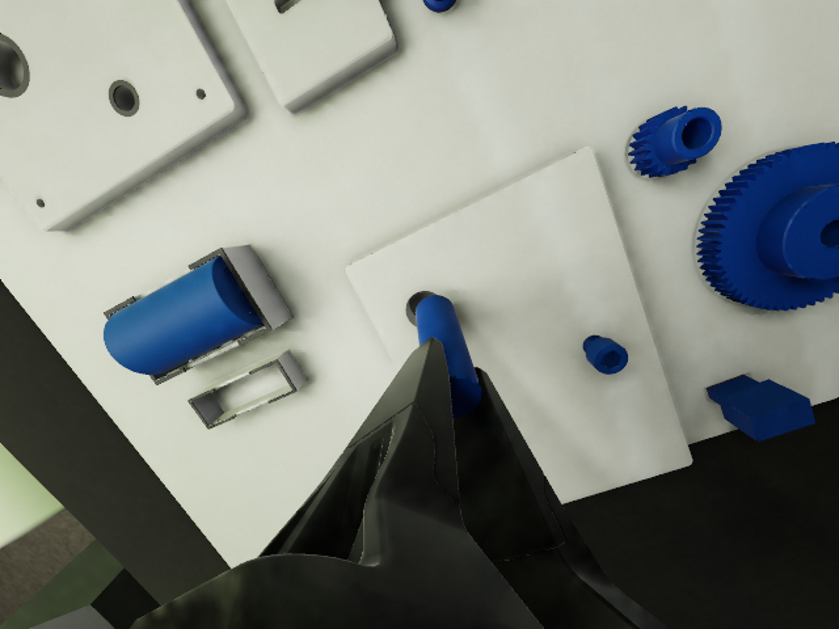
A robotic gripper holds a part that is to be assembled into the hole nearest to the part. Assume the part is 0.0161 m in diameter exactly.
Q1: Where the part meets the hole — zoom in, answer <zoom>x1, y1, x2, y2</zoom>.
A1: <zoom>370, 260, 530, 420</zoom>
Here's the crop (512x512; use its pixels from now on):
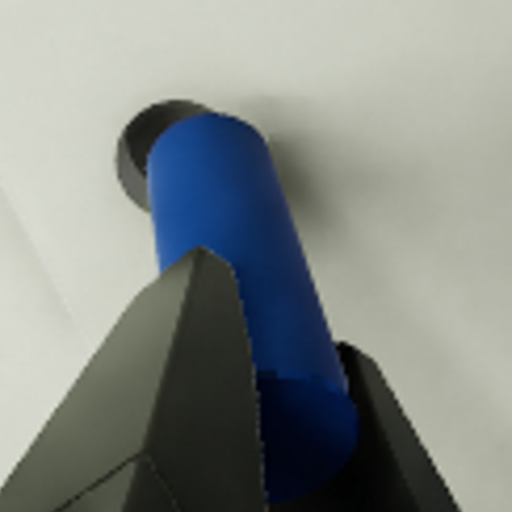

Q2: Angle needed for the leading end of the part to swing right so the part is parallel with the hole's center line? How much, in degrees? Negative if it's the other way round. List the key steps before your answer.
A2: Leading end at (208,166)
30 mm back along its center line: (240,309)
If it were straight, that would be at (201,245)
The difference has a component of 48.4 px right
At about 9.82 px/mm, that's 48.4 / 9.82 = 4.9 mm
Its tail end leans asin(4.9 / 30) = 9° that way, so its leading end points left
Answer: 9

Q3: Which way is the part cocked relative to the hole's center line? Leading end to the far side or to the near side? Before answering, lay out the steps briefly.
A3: Leading end at (208,166)
30 mm back along its center line: (240,309)
If it were straight, that would be at (201,245)
The difference has a component of 62.4 px to the far side
At about 9.09 px/mm, that's 62.4 / 9.09 = 6.9 mm
Its tail end leans asin(6.9 / 30) = 13° that way, so its leading end points to the near side
Answer: Near side
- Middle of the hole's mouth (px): (178,162)
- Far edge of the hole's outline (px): (170,221)
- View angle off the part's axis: 31°
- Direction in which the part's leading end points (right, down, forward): [-0.07, -0.50, 0.86]
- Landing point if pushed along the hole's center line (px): (209,157)
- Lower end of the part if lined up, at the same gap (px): (176,171)
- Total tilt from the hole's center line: 16°
